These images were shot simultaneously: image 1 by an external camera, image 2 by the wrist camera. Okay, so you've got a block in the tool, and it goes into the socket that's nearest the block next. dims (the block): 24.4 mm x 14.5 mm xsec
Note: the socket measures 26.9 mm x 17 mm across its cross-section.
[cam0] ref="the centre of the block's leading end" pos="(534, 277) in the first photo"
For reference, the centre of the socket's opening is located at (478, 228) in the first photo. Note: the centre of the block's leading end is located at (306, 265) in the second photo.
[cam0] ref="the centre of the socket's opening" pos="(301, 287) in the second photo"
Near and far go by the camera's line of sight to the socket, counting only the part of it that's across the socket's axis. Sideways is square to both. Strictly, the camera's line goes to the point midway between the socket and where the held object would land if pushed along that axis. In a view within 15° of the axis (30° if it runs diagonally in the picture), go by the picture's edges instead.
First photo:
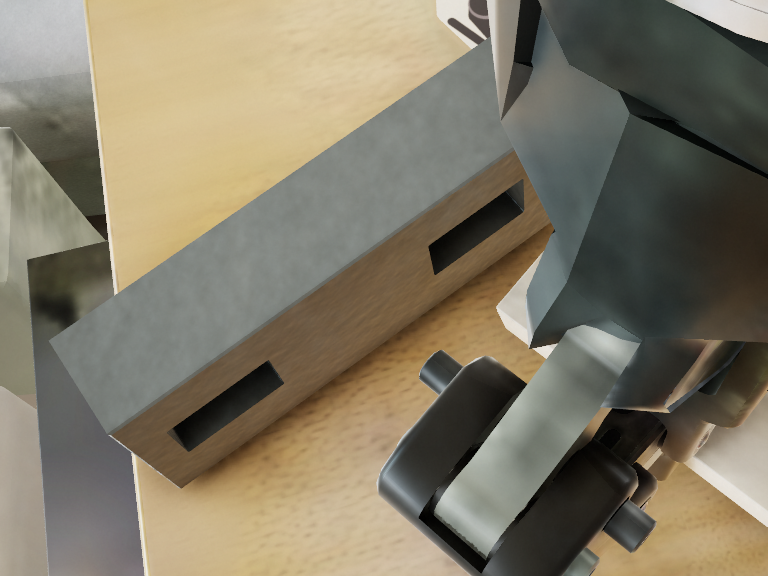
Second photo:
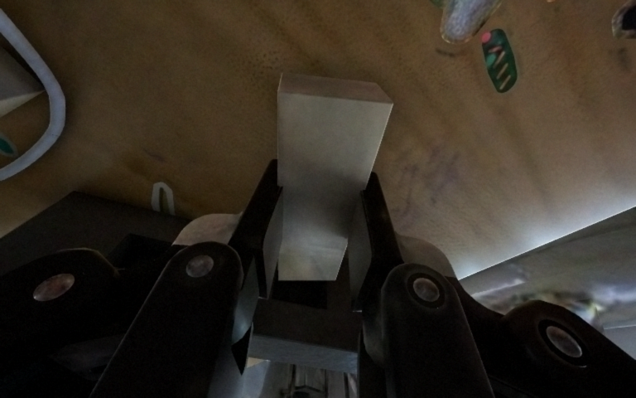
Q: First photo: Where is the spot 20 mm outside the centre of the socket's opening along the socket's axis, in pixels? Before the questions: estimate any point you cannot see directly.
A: (532, 290)
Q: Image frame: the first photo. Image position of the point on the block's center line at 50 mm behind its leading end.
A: (720, 412)
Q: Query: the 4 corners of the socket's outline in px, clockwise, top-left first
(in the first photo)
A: (428, 246), (523, 178), (524, 211), (434, 275)
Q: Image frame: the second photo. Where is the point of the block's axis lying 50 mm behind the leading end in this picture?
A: (320, 174)
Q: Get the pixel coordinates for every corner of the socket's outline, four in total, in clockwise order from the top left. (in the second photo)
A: (277, 266), (327, 278), (326, 309), (271, 298)
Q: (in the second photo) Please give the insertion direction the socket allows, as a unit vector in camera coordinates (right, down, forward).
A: [-0.32, 0.74, 0.59]
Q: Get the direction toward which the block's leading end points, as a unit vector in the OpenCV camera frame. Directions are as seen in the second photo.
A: [-0.11, 0.74, 0.66]
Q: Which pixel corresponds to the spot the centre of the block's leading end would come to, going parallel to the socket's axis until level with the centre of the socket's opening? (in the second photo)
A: (296, 286)
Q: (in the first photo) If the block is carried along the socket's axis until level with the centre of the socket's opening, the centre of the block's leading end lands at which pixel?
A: (486, 222)
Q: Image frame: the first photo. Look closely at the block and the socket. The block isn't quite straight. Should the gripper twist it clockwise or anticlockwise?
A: clockwise
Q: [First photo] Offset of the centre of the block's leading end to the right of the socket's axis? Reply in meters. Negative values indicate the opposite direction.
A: 0.002
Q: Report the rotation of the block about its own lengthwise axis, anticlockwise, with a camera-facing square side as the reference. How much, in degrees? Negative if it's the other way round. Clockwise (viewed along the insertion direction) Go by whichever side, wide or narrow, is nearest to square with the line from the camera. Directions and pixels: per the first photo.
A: -12
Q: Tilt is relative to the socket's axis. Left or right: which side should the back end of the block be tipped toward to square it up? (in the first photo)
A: Left
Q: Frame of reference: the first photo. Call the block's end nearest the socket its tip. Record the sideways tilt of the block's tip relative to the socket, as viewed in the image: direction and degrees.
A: Left, 12°
